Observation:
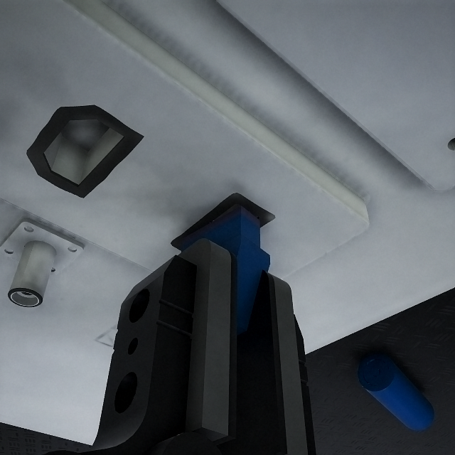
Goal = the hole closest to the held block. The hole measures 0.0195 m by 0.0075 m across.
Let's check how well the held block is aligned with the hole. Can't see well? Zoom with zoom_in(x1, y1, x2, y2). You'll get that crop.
zoom_in(140, 120, 290, 270)
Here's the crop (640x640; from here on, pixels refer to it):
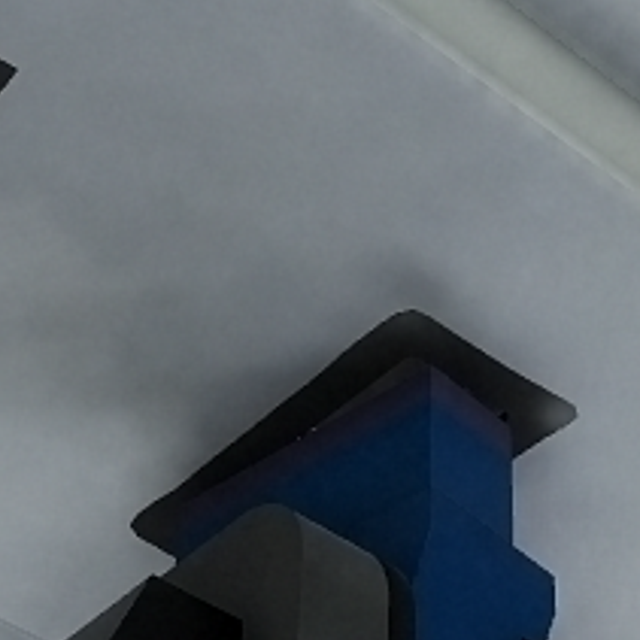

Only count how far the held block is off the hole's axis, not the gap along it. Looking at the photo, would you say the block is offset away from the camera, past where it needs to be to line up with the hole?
No

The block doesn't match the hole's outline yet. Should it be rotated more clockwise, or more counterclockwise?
It should be rotated more counterclockwise.

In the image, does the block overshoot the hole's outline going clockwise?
Yes.
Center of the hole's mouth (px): (342, 473)
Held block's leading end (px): (341, 467)
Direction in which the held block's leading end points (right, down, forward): [0.03, -0.77, 0.64]
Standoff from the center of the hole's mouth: 1.2 mm
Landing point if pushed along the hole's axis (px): (342, 450)
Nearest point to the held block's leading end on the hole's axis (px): (342, 490)
